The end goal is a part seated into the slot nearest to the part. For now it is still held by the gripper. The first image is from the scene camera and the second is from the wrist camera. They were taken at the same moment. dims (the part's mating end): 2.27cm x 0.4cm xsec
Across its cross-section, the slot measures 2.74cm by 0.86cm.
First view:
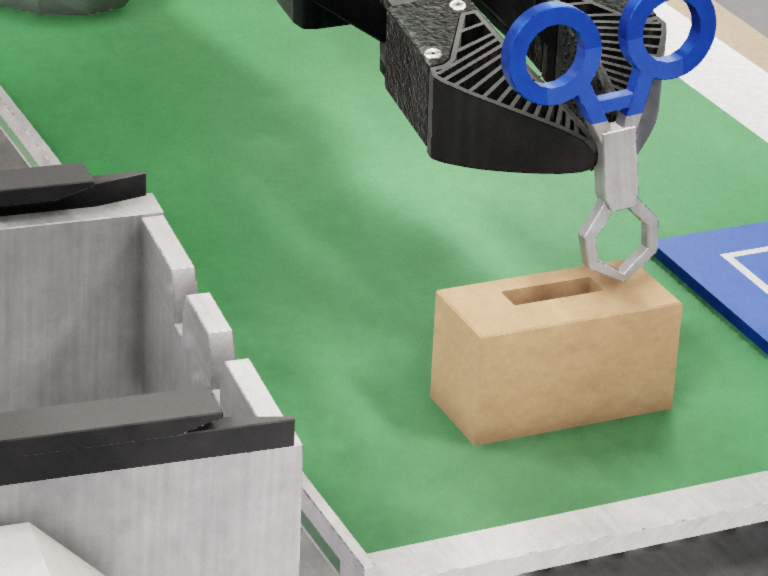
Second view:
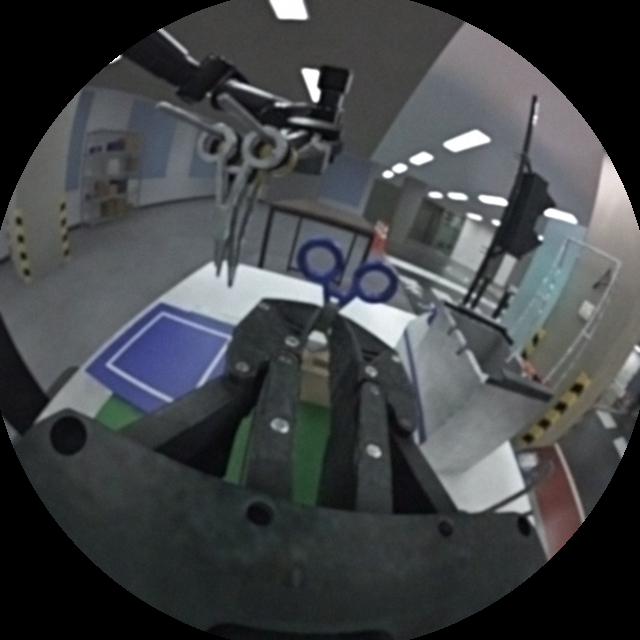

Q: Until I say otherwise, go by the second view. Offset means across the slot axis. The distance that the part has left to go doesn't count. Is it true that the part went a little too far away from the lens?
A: Yes

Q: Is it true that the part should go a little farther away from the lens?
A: No

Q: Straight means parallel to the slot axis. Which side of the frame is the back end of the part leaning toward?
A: Right

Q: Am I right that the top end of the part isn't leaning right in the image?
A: No

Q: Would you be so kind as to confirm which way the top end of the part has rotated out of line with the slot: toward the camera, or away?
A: Toward

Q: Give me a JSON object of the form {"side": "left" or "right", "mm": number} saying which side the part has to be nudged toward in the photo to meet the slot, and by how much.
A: {"side": "right", "mm": 18.0}
